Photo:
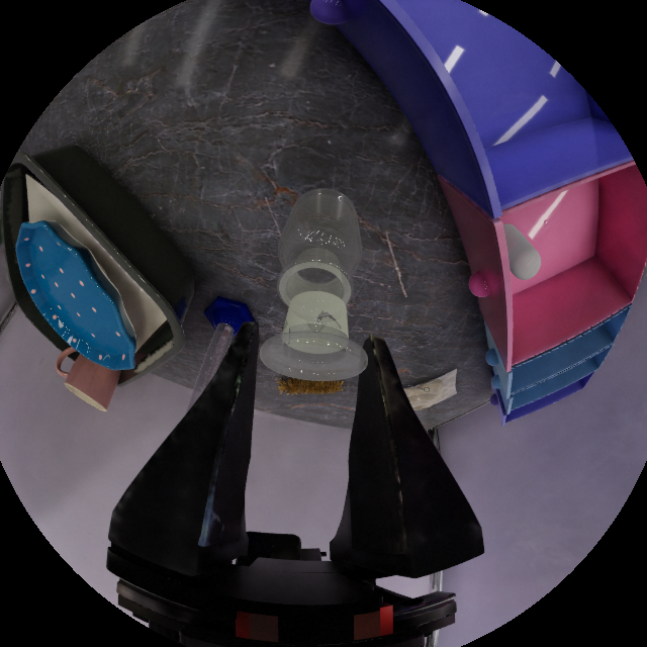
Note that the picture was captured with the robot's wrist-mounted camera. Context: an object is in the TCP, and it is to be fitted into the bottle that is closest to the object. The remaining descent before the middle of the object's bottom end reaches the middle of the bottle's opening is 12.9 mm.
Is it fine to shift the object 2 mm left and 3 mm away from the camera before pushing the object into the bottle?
Not yet. Swing the object's back end 11° toward the camera, pivoting on its leading end. Then make that move, and guide it straight in.
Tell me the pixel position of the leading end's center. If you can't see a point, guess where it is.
(317, 308)
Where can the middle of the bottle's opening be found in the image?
(314, 291)
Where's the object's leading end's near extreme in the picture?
(320, 291)
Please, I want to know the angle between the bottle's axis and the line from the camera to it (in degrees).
41°
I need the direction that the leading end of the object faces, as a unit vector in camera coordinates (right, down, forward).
[0.06, -0.86, 0.50]
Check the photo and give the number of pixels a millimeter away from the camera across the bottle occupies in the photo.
1.7
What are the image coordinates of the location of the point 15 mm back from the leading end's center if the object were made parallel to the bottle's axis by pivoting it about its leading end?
(315, 338)
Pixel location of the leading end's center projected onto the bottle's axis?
(312, 312)
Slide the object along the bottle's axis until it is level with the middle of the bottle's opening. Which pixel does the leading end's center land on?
(320, 287)
